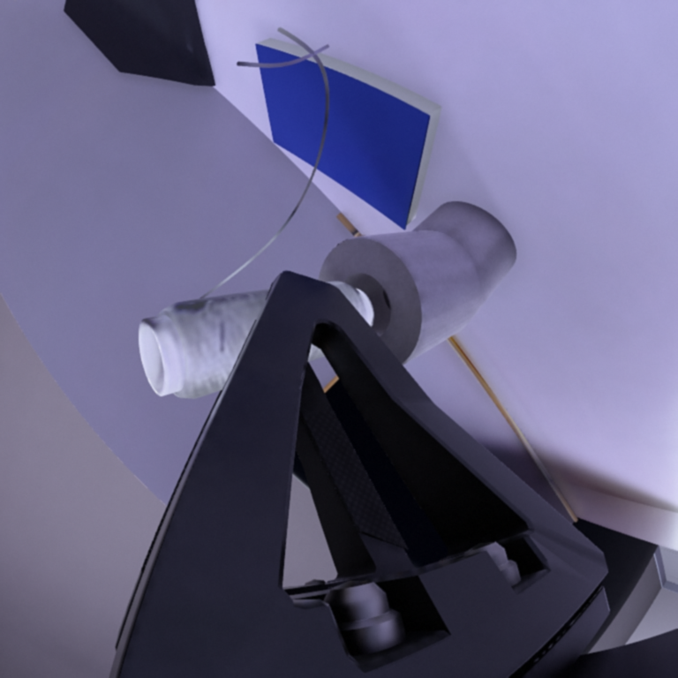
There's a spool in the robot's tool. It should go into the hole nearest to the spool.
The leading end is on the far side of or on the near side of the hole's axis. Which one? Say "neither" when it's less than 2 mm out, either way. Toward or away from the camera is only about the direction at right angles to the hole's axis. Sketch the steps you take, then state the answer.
Leading end at [353, 312], hole at [363, 306]
Gap along the axis ≈ 4.8 mm
Pushed straight in, it lands at [364, 309]
Its miss has a component of 0.5 px to the near side
Scale that way ≈ 2.46 px/mm
Offset = 0.5 / 2.46 = 0.2 mm
=> neither

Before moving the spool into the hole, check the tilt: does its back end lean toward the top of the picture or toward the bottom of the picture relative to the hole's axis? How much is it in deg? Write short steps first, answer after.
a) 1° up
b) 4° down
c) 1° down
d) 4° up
Leading end at [353, 312]
50 mm back along its center line: [188, 350]
If it were straight, that would be at [186, 371]
The difference has a component of 19.4 px toward the top of the picture
At about 5.07 px/mm, that's 19.4 / 5.07 = 3.8 mm
Its back end leans asin(3.8 / 50) = 4° that way, so its leading end points toward the bottom of the picture
=> d

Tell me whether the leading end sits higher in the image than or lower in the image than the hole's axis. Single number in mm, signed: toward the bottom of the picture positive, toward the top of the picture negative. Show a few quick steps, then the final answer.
Leading end at [353, 312], hole at [363, 306]
Gap along the axis ≈ 4.8 mm
Pushed straight in, it lands at [364, 309]
Its miss has a component of 2.5 px toward the bottom of the picture
Scale that way ≈ 3.41 px/mm
Offset = 2.5 / 3.41 = 0.7 mm
=> 0.7

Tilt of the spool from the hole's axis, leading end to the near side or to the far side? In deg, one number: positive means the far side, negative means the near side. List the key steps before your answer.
If it were straight, the spool would be seen about 46° from end-on
It's seen about 40° from end-on
Its back end leans 46 - 40 = 6° to the near side, so its leading end points to the far side
=> 6
